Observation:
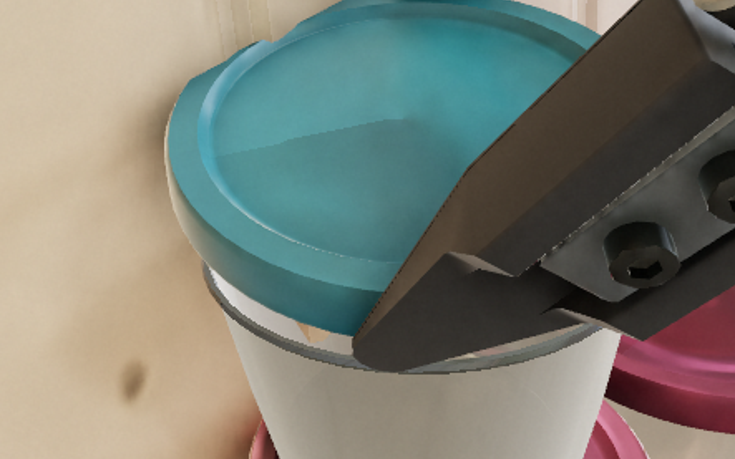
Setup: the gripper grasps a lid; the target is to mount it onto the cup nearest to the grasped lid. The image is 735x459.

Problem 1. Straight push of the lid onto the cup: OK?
Not yet. Tilt the lid's upper end 3 deg left and 16 deg to the far side, pivoting on its leading end. Shift the lid 0.5 mm to the far side. Then push it straight on.

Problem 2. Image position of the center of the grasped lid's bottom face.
(402, 148)

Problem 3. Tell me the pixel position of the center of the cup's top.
(409, 227)

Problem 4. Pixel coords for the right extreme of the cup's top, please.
(643, 219)

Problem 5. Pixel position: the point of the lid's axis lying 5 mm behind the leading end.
(403, 125)

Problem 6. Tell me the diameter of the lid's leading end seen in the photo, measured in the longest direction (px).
499 px

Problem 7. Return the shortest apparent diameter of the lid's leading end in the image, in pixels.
318 px

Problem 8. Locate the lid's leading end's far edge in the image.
(399, 25)

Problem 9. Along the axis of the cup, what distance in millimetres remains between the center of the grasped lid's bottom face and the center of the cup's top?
16.0 mm

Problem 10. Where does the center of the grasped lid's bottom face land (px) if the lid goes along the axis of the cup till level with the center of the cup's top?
(407, 229)

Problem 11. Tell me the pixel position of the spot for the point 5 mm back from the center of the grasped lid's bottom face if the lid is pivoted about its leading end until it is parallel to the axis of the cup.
(401, 121)
